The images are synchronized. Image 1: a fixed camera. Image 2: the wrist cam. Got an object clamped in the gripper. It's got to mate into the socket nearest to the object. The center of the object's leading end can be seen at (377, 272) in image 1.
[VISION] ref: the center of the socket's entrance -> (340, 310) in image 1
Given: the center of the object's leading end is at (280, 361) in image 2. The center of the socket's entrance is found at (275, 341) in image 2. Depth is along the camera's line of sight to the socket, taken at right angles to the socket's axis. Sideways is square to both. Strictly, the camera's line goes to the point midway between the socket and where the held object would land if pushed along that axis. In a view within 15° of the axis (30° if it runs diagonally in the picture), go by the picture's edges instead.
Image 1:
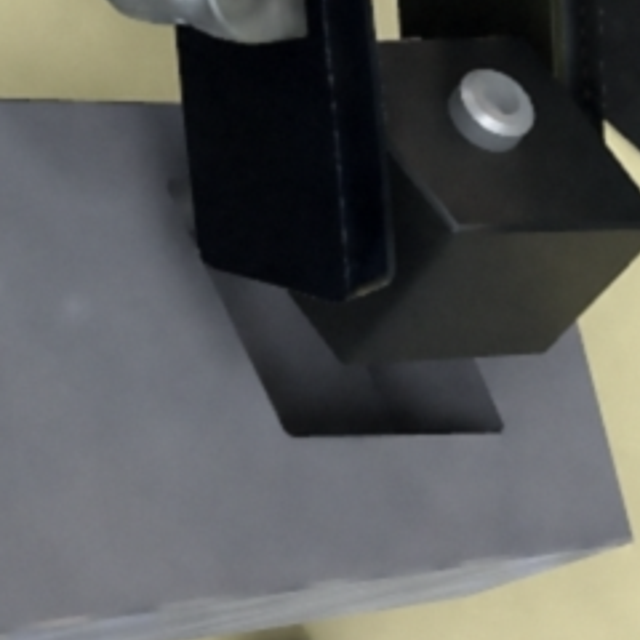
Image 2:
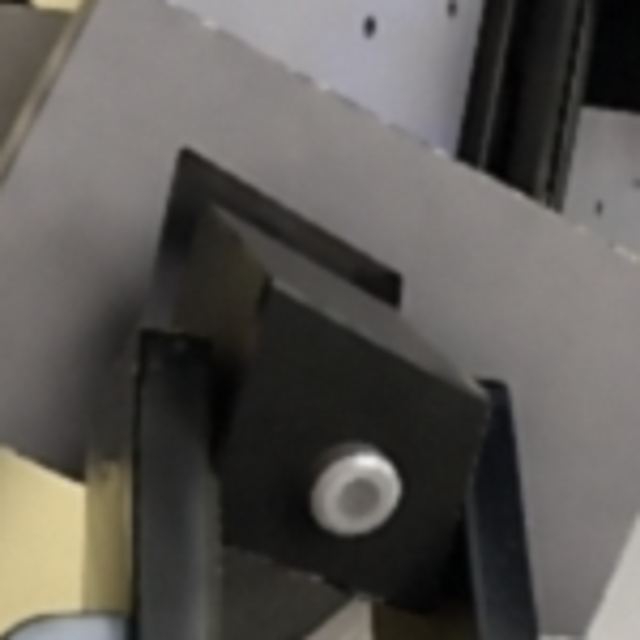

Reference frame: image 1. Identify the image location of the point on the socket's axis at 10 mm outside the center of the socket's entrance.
(399, 280)
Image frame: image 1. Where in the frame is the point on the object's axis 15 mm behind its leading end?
(444, 191)
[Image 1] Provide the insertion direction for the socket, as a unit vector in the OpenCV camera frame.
[-0.59, 0.34, 0.74]
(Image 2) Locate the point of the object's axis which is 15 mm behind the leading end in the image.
(323, 420)
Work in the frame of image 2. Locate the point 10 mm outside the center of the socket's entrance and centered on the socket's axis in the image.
(303, 349)
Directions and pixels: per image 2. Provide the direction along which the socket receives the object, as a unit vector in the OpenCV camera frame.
[-0.34, 0.14, 0.93]
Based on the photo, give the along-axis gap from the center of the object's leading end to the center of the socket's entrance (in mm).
6.4
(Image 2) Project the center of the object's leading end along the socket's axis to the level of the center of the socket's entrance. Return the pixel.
(263, 356)
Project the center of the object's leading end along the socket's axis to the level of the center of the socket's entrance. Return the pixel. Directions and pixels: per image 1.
(340, 291)
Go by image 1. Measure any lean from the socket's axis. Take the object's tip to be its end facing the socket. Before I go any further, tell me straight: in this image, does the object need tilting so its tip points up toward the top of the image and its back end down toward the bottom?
Yes
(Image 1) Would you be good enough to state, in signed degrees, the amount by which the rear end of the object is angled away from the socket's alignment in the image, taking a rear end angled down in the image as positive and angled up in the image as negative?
-16°
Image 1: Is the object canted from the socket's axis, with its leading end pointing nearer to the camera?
No
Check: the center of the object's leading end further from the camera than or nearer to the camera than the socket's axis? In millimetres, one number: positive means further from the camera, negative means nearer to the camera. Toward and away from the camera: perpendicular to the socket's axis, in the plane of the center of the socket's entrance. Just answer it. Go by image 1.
1.2
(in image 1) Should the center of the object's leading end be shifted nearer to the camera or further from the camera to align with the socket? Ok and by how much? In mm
1.2 mm nearer
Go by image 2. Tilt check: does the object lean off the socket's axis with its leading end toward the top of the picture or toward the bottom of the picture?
Up
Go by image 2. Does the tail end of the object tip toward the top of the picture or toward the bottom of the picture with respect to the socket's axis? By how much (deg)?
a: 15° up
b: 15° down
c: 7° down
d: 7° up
b
